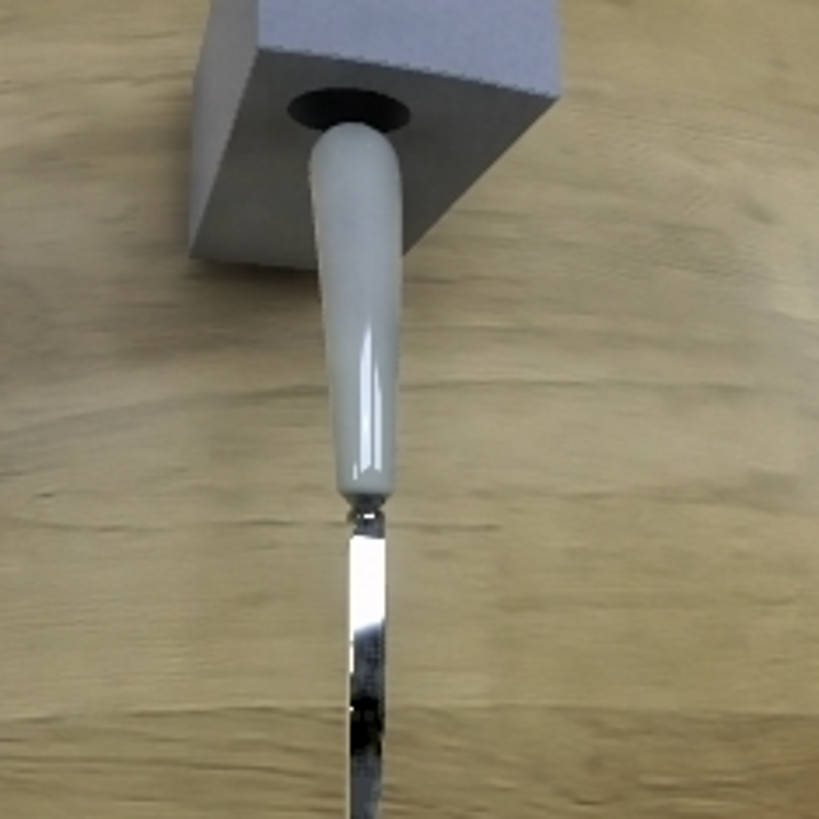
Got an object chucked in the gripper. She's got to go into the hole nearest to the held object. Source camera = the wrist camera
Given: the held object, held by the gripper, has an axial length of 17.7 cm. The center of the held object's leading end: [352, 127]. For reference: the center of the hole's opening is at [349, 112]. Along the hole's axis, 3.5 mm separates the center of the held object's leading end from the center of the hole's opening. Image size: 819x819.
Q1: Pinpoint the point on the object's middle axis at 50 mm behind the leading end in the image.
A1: [364, 423]

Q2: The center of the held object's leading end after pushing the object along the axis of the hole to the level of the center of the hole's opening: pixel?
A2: [352, 108]

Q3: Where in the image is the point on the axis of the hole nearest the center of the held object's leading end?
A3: [349, 131]

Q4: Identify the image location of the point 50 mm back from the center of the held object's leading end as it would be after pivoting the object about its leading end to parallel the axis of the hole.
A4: [347, 429]

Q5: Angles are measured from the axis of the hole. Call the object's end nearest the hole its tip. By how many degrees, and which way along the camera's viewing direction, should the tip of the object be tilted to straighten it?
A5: 6° toward the camera

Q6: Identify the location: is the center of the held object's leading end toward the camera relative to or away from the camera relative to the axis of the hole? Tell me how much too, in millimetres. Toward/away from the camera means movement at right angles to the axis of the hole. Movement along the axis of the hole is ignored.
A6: toward, 1.7 mm

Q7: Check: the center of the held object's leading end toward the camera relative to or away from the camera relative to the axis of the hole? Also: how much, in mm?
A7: toward, 1.7 mm

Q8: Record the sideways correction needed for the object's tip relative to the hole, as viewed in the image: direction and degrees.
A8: Right, 3°

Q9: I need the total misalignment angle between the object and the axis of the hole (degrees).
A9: 6 deg
